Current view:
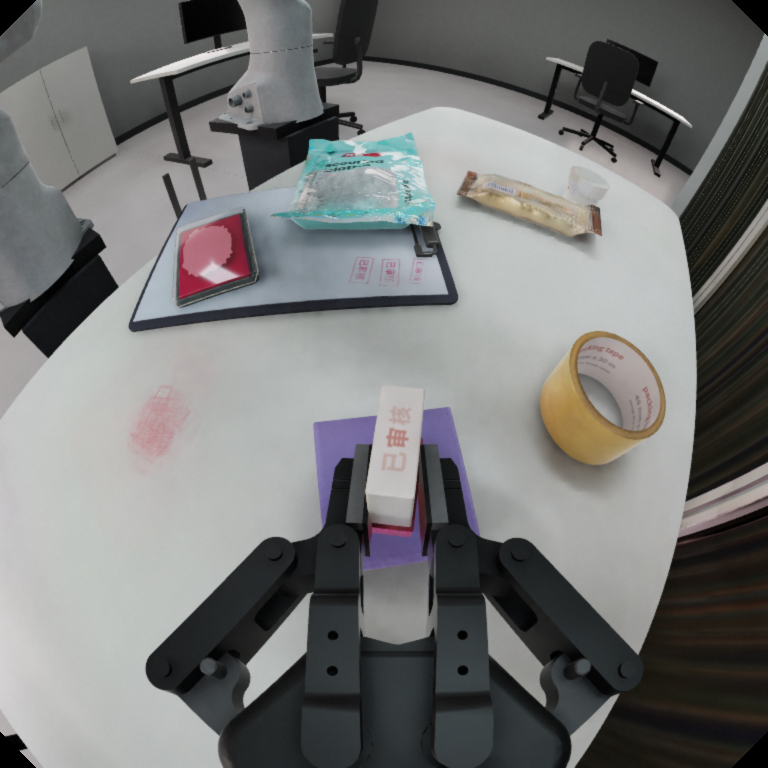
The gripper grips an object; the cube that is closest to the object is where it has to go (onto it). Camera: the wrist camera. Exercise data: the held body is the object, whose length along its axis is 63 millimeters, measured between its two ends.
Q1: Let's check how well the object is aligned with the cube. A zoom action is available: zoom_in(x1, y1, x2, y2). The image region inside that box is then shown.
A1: zoom_in(220, 360, 530, 670)
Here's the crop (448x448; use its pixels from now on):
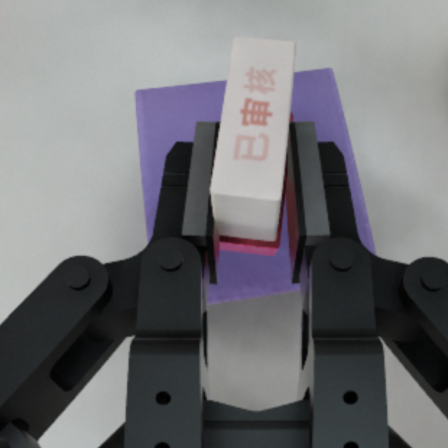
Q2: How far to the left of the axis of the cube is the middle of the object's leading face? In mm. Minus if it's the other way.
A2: 0.1
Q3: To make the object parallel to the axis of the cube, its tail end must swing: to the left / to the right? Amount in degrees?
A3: 3.8° right
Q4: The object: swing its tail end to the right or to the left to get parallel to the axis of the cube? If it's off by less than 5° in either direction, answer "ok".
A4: ok
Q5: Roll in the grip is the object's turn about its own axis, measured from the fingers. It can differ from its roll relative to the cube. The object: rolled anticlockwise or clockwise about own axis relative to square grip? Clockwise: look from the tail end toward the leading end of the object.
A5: clockwise
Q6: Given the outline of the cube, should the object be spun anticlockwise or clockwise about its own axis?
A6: anticlockwise
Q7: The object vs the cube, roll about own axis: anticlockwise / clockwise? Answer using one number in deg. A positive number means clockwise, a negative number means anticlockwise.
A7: 16.0
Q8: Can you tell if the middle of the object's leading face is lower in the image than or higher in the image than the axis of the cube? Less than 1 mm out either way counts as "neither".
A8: lower
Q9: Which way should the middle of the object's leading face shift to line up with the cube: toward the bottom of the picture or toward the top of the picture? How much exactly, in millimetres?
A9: 4.0 mm up
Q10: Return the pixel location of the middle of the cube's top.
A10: (252, 180)
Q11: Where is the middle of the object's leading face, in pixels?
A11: (252, 191)
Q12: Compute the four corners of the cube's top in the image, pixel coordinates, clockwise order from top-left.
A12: (133, 88), (333, 65), (381, 272), (154, 309)
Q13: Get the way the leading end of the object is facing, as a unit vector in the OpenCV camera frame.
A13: [0.02, 0.51, 0.86]
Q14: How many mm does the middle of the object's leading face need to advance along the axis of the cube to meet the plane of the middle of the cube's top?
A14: Can't tell exactly from nearly end-on: about 0 to 15 mm. A look from the side would help.
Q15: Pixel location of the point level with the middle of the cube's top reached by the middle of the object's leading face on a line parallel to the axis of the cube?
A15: (252, 193)
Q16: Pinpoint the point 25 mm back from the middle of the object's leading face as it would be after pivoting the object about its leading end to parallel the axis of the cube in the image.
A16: (260, 168)
